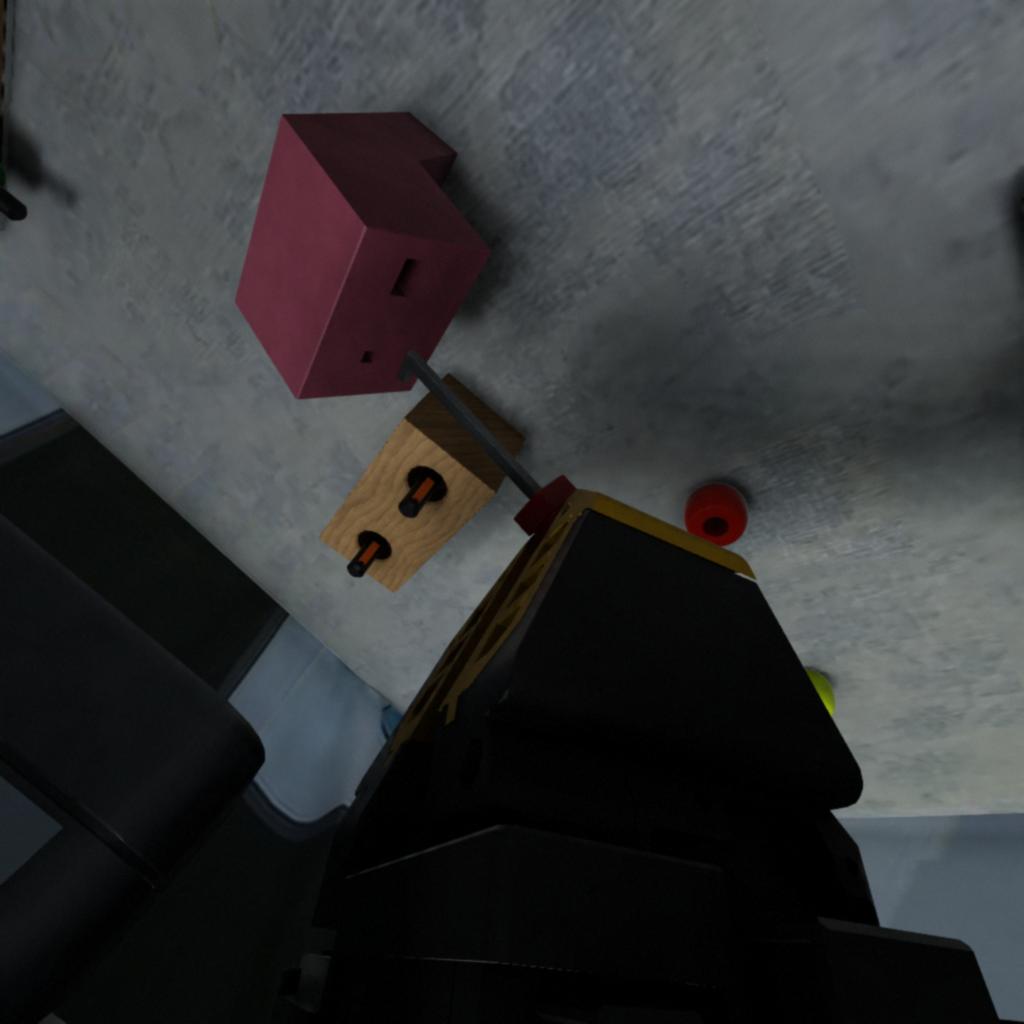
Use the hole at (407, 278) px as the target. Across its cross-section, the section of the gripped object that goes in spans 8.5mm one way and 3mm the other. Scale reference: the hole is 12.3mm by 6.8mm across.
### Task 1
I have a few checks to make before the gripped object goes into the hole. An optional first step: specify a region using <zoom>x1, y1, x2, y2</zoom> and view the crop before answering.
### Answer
<zoom>220, 210, 520, 510</zoom>
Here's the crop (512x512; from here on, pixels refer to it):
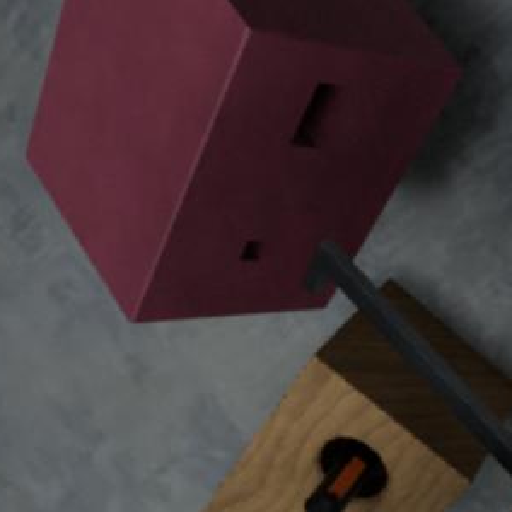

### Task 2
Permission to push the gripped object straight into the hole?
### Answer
No. Tilt the gripped object's tail end 6 deg left and 6 deg toward the camera, pivoting on its leading end. Twist it 5 deg clockwise, as seen from its tail end. Move the gripped object 14.1 mm right and 7.4 mm away from the camera. Then slide it straight in.

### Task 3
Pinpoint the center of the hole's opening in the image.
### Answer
[319, 116]

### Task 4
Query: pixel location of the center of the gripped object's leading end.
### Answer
[315, 260]

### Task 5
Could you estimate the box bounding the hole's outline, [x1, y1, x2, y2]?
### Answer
[289, 82, 351, 148]

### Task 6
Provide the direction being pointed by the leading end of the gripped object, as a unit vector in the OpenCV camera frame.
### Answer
[-0.67, -0.73, 0.13]

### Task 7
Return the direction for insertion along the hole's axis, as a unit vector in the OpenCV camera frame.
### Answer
[-0.56, -0.79, 0.23]

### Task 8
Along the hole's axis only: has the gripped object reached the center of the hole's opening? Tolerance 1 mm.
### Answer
no

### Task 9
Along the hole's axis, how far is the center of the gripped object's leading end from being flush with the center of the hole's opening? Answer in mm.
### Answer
25.8 mm

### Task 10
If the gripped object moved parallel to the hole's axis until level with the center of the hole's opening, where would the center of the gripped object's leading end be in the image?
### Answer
[232, 143]
